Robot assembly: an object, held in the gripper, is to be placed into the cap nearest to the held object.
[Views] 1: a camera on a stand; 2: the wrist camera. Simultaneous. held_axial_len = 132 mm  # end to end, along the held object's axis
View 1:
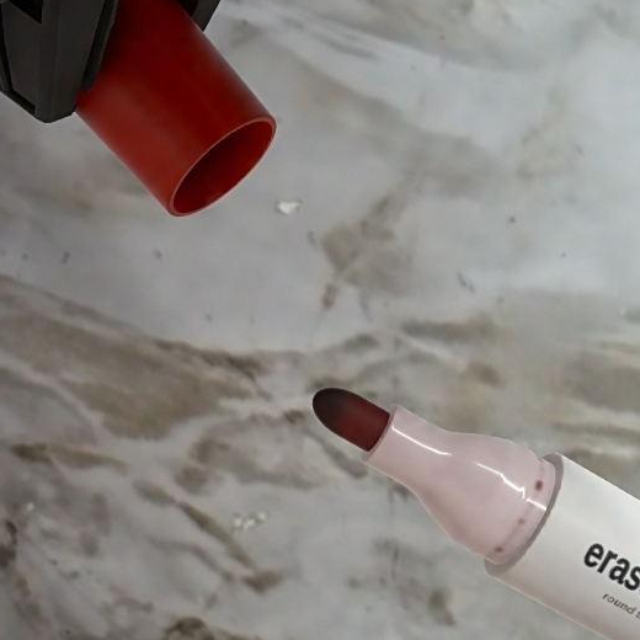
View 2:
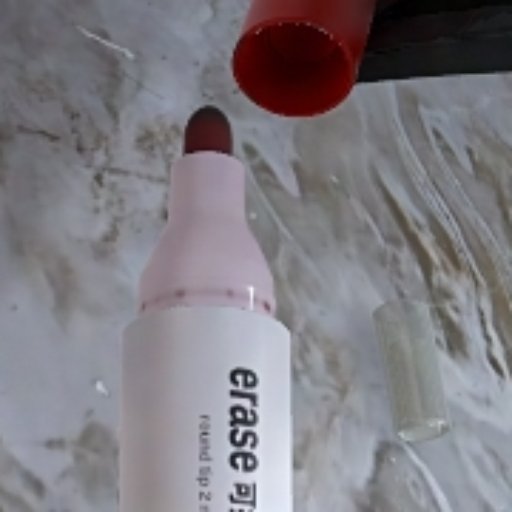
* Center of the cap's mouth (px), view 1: (223, 167)
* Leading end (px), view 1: (313, 395)
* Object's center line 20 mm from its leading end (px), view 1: (472, 485)
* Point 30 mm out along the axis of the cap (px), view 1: (402, 373)
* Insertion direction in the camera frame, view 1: [-0.65, -0.76, 0.04]
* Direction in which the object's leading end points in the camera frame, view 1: [-0.85, -0.47, -0.25]
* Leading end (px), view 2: (208, 107)
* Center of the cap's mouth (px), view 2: (293, 69)
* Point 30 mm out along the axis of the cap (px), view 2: (256, 194)
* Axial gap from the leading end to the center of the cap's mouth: 26.2 mm
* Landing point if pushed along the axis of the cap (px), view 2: (249, 10)
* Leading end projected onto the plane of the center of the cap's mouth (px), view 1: (153, 210)
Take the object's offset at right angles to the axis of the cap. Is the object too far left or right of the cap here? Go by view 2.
left
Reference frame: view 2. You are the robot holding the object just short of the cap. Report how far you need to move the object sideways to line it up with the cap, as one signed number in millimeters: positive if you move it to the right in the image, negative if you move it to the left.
+7.4 mm
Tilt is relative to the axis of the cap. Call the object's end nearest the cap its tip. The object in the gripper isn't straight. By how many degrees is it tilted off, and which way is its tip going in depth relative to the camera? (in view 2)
22°, tip toward the camera
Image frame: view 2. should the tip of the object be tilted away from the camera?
yes
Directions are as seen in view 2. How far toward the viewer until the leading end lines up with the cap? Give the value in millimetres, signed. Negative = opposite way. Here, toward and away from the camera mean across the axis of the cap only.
-6.6
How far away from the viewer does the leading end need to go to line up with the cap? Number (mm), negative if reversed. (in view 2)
+6.6
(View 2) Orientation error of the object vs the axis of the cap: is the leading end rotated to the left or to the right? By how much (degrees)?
14 degrees left
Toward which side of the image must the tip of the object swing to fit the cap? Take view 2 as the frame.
Right
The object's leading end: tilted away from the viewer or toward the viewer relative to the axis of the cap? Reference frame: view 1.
Toward
